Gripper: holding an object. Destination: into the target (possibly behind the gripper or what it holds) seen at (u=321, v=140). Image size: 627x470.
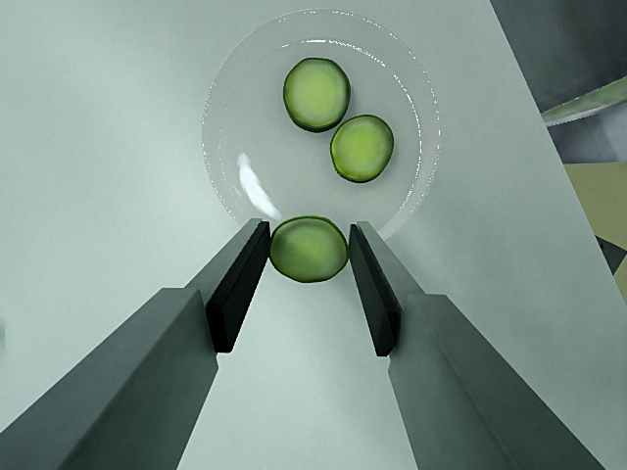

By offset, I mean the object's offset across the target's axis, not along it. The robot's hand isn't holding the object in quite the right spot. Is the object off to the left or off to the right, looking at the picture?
It's off to the left.

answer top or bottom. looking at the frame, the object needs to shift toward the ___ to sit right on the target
top

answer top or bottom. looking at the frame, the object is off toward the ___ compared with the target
bottom

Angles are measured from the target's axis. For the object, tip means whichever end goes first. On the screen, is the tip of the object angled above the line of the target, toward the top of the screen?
Yes

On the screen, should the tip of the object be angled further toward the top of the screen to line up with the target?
No
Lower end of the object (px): [310, 248]
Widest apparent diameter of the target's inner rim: 243 px
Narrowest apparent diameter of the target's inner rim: 232 px
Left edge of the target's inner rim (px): [204, 140]
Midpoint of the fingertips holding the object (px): [309, 236]
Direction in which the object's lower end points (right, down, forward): [0.01, -0.49, 0.87]
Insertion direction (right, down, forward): [0.00, -0.11, 0.99]
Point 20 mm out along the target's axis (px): [324, 121]
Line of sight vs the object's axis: 33 degrees
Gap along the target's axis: 14.0 mm
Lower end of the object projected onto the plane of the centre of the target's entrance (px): [310, 243]
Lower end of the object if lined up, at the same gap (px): [323, 128]
